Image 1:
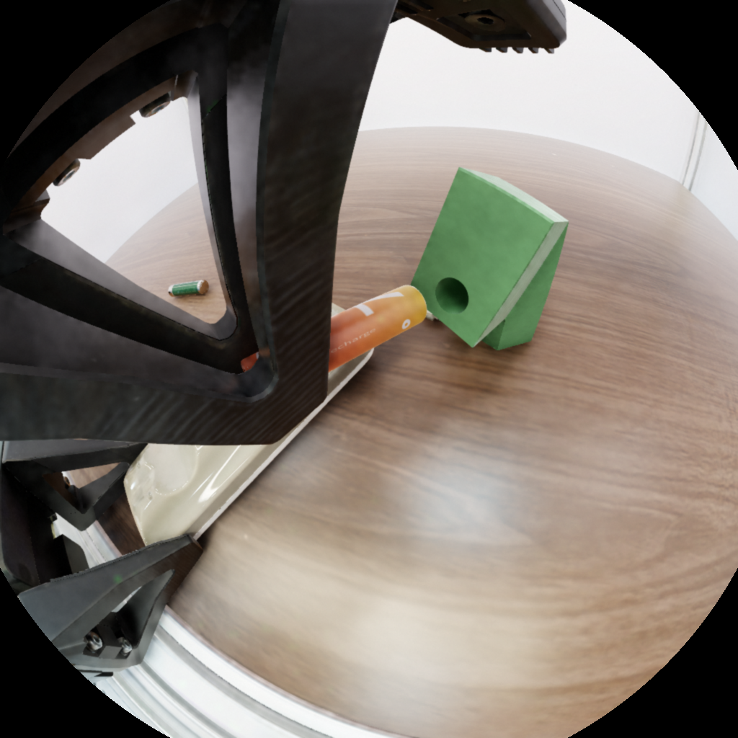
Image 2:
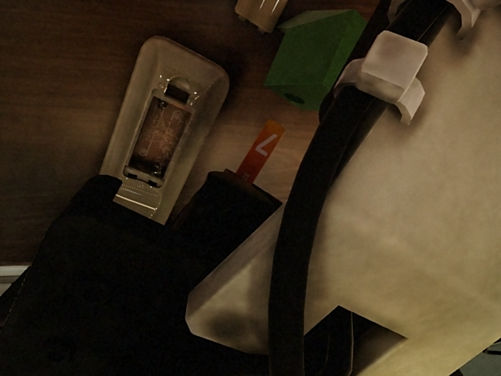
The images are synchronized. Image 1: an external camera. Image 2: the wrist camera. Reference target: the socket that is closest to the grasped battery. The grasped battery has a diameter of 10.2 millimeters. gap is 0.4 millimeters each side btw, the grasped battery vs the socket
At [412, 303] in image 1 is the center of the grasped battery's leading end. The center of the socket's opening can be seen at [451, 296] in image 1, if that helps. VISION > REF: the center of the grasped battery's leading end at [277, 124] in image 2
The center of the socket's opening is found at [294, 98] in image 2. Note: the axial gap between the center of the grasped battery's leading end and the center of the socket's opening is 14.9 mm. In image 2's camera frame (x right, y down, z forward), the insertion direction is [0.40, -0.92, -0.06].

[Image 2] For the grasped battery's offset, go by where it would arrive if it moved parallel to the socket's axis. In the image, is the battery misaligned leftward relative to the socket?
Yes
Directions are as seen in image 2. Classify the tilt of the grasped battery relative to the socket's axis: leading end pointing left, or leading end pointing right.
right
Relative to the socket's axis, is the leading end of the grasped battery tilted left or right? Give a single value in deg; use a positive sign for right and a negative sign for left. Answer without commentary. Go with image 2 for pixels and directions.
+9
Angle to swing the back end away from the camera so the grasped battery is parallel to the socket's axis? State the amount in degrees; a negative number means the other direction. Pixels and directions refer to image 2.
-3
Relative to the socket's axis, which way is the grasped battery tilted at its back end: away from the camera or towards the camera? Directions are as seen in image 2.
away
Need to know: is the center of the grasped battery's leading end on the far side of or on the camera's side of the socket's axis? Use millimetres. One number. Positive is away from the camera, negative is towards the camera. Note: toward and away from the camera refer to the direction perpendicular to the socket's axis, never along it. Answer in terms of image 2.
-2
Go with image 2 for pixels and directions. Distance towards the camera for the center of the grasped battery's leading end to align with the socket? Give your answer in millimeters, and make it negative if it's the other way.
-2
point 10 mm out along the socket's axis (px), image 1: [432, 305]
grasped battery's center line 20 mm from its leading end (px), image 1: [347, 335]
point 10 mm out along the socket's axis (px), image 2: [286, 117]
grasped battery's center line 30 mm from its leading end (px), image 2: [245, 175]
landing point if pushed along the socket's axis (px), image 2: [289, 95]
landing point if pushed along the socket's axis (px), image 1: [443, 289]
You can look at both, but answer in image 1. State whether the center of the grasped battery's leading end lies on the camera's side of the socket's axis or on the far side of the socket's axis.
far side
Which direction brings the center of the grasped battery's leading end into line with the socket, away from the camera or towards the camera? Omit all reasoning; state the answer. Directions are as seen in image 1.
towards
